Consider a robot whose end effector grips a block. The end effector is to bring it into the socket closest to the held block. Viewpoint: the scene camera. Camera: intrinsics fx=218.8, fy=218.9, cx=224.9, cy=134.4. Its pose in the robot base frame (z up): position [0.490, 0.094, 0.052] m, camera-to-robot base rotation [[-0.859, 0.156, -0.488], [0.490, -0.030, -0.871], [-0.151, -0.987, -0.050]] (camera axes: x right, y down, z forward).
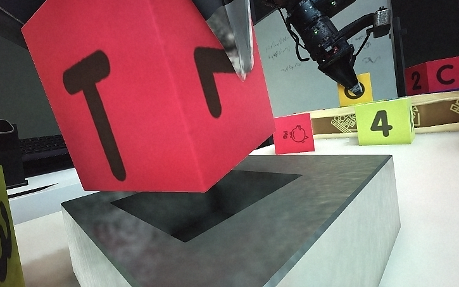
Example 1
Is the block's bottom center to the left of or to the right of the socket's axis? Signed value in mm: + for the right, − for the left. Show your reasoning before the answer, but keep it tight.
Bottom at [189, 158], socket at [204, 188]
Gap along the axis ≈ 11.9 mm
Pushed straight in, it lands at [194, 191]
Its miss has a component of 10.5 px to the left
Scale that way ≈ 2.8 px/mm
Offset = 10.5 / 2.8 = 3.8 mm
Answer: -3.8

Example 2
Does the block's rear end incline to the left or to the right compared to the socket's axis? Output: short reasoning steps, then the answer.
Bottom at [189, 158]
50 mm back along its center line: [146, 11]
If it were straight, that would be at [166, 16]
The difference has a component of 18.2 px to the left
At about 3.09 px/mm, that's 18.2 / 3.09 = 5.9 mm
Its rear end leans asin(5.9 / 50) = 7° that way, so its bottom points to the right
Answer: left

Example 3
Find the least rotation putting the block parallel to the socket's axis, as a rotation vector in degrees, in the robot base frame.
[3, -8, 0]

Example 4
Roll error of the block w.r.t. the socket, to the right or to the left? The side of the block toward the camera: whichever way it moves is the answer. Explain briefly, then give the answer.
Across its bottom, its midline runs from [144, 162] to [252, 152]
Matched to the socket, that would run from [156, 157] to [241, 160]
So it's rolled about 15° to the right
Answer: right

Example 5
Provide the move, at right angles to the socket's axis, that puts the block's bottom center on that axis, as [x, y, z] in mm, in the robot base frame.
[-3.6, 1.0, 0.0]

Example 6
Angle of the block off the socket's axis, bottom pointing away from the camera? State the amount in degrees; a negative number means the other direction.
5

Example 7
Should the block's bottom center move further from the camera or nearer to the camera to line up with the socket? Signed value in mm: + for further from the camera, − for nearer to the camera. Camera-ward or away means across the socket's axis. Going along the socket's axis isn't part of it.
0.4
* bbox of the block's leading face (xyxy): [82, 131, 277, 193]
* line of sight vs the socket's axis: 74 deg
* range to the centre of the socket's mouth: 8.2 cm
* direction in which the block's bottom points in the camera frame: [0.25, 0.96, 0.16]
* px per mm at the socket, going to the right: 2.8
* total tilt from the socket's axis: 9 deg
